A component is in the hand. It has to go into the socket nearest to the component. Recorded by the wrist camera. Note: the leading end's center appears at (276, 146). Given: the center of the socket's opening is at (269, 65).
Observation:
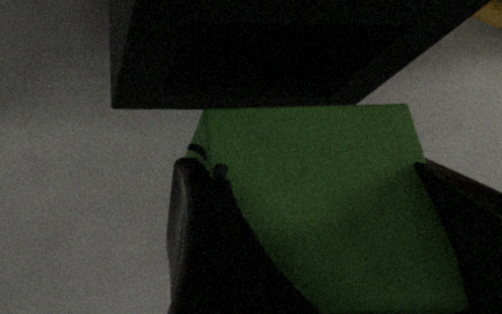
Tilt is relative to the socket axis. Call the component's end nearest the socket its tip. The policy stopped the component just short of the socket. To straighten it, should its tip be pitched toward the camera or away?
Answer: Its tip should be pitched toward the camera.
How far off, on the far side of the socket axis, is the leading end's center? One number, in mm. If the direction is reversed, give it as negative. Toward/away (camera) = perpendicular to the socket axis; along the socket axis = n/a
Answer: 0
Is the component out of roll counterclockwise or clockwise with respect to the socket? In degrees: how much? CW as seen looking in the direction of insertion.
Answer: 1 deg clockwise
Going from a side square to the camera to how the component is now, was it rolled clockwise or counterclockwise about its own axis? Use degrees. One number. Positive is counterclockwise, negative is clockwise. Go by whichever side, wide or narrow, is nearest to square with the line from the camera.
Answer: -21
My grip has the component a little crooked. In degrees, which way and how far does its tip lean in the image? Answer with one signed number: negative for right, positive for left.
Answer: 6°
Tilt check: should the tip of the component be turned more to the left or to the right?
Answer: right
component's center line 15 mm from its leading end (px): (294, 223)
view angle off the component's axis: 67 deg
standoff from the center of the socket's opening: 16 mm
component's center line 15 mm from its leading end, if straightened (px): (285, 227)
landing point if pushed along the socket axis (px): (268, 66)
